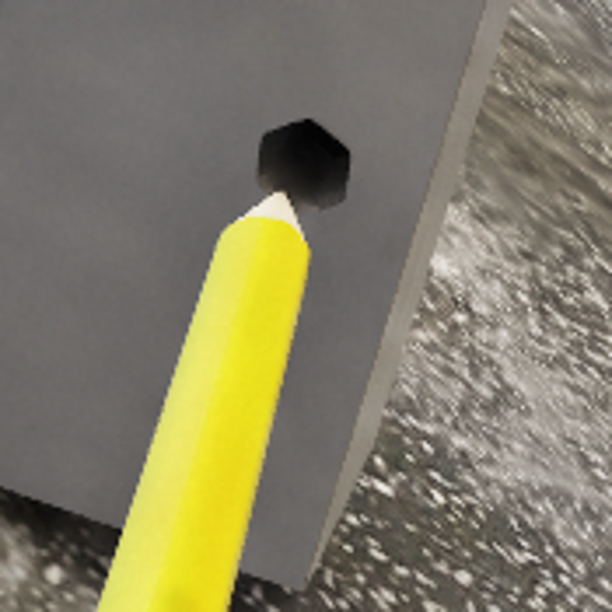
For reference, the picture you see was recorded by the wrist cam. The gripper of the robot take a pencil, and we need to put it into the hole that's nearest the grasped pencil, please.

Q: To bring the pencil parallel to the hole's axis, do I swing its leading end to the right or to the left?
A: Right
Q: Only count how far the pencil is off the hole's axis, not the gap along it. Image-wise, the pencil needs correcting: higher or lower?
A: Lower
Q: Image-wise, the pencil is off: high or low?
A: High
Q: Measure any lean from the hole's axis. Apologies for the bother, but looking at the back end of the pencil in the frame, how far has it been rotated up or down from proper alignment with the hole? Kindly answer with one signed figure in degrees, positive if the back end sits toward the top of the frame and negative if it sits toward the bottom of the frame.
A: -2.2°
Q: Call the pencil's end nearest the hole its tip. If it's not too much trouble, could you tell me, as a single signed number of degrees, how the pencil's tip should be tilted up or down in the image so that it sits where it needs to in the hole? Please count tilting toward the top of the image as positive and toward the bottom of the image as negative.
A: -2.2°
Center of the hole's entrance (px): (303, 168)
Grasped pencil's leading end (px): (282, 191)
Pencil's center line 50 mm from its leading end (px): (199, 484)
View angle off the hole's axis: 22.1°
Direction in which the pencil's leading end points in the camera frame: [0.08, -0.51, 0.86]
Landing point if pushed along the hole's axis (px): (311, 149)
